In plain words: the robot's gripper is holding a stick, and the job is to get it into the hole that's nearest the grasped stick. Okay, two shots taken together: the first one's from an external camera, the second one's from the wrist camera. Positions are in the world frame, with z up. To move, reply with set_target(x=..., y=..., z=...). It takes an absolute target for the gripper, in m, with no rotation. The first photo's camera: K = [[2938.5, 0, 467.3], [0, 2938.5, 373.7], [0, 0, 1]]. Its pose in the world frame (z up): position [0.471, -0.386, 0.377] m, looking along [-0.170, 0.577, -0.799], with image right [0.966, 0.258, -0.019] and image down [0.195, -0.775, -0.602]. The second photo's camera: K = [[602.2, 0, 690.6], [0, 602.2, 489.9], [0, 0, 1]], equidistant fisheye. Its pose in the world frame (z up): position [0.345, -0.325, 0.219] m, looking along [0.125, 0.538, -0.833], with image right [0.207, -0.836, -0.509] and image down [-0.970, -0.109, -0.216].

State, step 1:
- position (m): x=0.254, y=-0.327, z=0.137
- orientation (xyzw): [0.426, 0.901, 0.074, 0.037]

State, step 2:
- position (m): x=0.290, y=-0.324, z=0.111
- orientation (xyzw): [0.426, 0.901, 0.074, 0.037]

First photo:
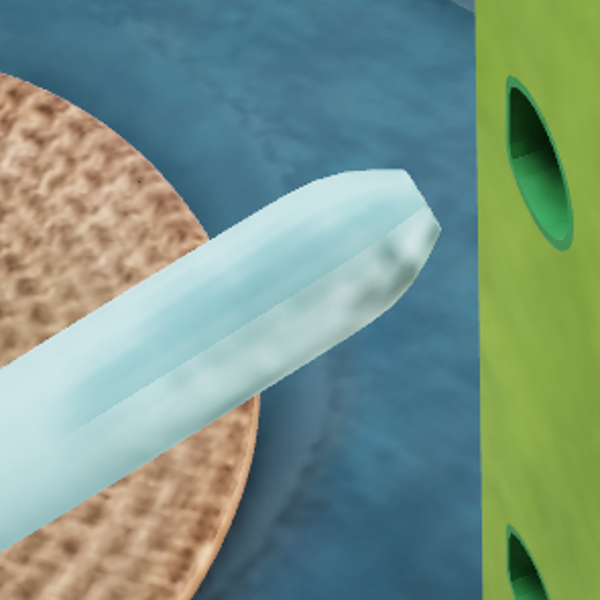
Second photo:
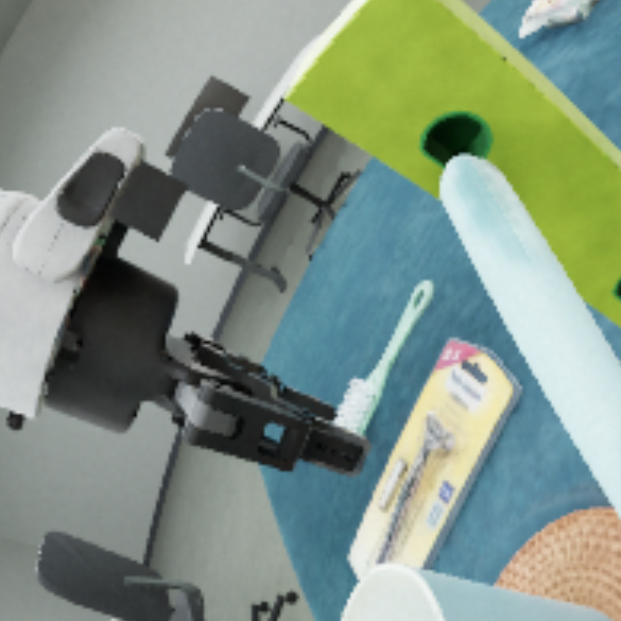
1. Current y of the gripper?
-0.324 m

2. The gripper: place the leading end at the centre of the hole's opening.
set_target(x=0.299, y=-0.317, z=0.111)

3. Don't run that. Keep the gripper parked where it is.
set_target(x=0.290, y=-0.324, z=0.111)

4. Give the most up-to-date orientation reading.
[0.426, 0.901, 0.074, 0.037]
